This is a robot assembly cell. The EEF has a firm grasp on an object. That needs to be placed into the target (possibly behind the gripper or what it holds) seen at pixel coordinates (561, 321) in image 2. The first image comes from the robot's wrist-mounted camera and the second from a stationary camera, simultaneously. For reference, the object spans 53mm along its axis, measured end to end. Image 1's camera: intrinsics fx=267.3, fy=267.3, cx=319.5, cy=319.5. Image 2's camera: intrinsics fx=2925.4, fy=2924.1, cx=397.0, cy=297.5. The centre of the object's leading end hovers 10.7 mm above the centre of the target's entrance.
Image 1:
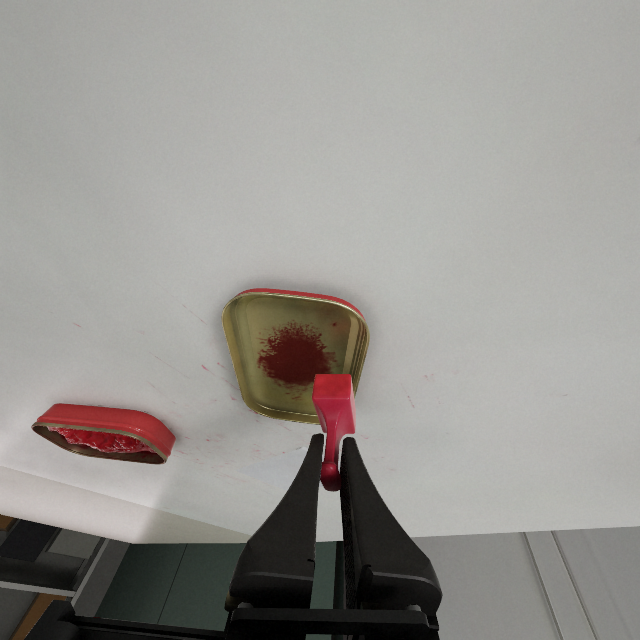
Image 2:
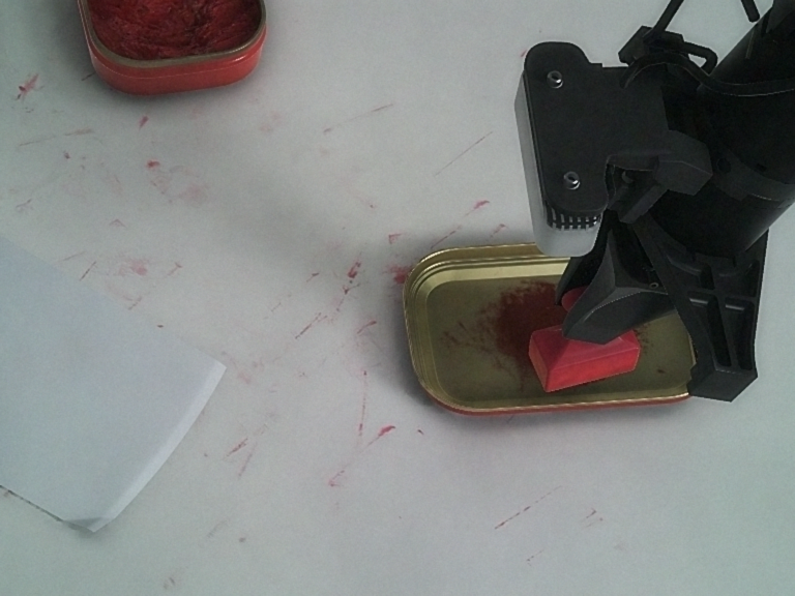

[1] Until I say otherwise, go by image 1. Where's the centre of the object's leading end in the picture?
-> [336, 392]
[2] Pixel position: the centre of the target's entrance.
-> [295, 375]
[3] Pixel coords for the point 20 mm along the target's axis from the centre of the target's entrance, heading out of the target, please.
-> [289, 402]
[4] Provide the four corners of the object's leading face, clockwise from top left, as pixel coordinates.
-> [314, 373], [351, 373], [355, 409], [325, 409]
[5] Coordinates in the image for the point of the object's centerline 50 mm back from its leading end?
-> [330, 480]
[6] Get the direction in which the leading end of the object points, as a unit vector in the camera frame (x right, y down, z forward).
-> [0.11, -0.68, 0.73]
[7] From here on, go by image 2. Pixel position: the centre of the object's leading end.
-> [581, 361]
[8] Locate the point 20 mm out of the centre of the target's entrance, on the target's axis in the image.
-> [567, 294]
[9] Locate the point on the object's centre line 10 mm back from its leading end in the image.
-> [584, 348]
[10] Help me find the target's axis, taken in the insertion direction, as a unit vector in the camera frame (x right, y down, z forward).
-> [-0.07, 0.58, 0.81]
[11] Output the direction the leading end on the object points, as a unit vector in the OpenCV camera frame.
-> [-0.07, 0.57, 0.82]
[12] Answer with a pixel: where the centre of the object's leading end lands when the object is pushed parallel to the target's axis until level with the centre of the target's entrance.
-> [578, 375]
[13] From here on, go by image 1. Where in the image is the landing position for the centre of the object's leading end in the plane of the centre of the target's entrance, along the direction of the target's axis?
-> [338, 378]
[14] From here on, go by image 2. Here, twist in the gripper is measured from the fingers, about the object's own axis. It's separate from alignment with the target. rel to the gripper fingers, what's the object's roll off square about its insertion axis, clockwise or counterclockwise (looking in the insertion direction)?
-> counterclockwise
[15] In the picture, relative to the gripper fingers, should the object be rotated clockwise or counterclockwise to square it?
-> It should be rotated clockwise.
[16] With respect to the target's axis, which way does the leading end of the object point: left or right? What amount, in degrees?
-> 0 deg
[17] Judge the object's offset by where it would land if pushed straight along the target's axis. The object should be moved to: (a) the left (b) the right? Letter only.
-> a
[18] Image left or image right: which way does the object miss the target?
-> Image right
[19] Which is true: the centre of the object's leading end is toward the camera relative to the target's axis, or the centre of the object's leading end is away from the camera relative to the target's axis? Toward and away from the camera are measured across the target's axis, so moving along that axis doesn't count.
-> toward
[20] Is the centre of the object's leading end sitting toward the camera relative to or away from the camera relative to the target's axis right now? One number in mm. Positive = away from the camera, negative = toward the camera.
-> -26
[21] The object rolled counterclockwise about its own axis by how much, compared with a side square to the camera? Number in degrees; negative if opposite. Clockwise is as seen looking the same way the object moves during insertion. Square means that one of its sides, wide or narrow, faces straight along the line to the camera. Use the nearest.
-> 32
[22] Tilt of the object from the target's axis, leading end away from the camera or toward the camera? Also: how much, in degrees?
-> 0 deg
